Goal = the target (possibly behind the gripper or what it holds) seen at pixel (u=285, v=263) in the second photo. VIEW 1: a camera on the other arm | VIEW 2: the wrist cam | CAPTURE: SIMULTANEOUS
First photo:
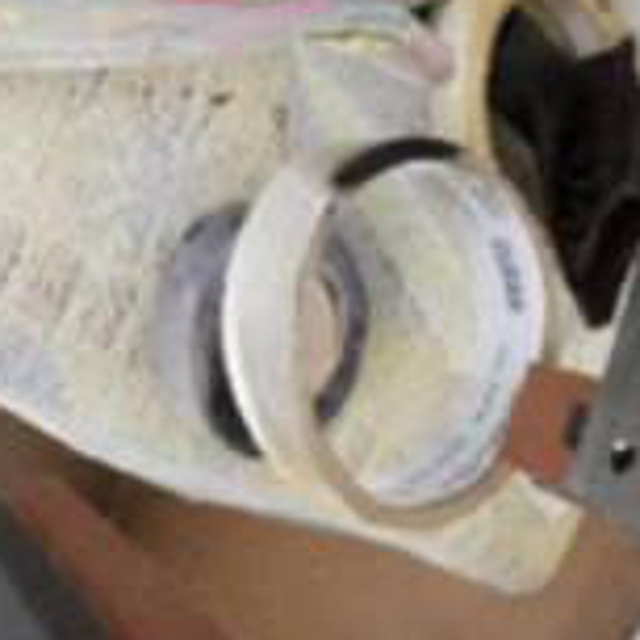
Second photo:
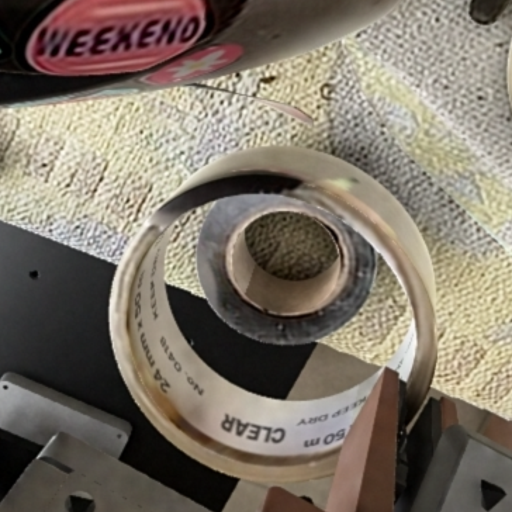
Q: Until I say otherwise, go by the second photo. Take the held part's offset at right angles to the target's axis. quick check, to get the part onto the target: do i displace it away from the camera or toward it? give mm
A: away from the camera, 12.6 mm
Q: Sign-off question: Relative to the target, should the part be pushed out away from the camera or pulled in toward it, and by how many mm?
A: Out away from the camera, 12.6 mm
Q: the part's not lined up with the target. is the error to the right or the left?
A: to the right
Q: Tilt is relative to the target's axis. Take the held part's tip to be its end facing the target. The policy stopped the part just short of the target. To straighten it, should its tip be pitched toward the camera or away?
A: Its tip should be pitched toward the camera.
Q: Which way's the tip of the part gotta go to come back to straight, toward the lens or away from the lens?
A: Toward
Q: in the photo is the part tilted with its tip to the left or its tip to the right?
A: right
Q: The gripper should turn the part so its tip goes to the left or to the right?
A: So the tip goes to the left.
